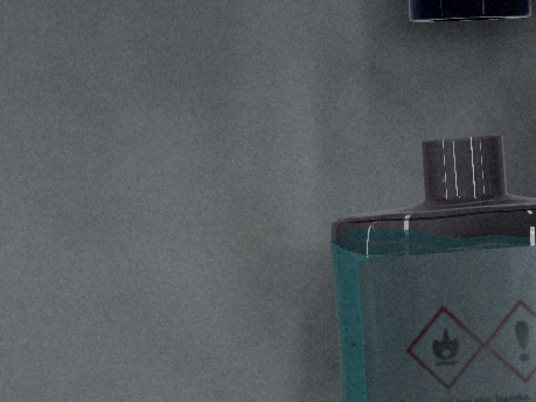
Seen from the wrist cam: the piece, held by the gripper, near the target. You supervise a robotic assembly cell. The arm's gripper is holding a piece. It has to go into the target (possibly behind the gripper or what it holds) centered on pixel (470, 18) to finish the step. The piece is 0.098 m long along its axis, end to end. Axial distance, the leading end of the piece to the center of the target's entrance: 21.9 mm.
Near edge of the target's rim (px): (470, 16)
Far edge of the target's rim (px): (470, 19)

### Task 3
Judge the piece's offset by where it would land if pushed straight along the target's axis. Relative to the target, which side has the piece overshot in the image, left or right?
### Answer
Left

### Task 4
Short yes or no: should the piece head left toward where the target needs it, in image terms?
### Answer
No
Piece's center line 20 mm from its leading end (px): (469, 249)

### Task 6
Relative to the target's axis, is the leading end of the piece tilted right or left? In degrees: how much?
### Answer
1 deg left
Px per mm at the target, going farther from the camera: 0.2
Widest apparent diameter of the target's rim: 83 px
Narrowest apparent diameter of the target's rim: 3 px

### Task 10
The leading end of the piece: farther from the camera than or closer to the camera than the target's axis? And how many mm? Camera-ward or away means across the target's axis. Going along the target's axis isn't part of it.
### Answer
Unclear from this view: probably between 17 mm closer and 5 mm farther. I'd look again from closer, or from another side.
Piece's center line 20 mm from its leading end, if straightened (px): (468, 246)

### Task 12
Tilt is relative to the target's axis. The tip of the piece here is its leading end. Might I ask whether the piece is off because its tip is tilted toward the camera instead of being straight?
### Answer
No
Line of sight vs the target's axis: 88 deg
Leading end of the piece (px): (461, 139)
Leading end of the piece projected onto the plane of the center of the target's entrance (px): (454, 18)
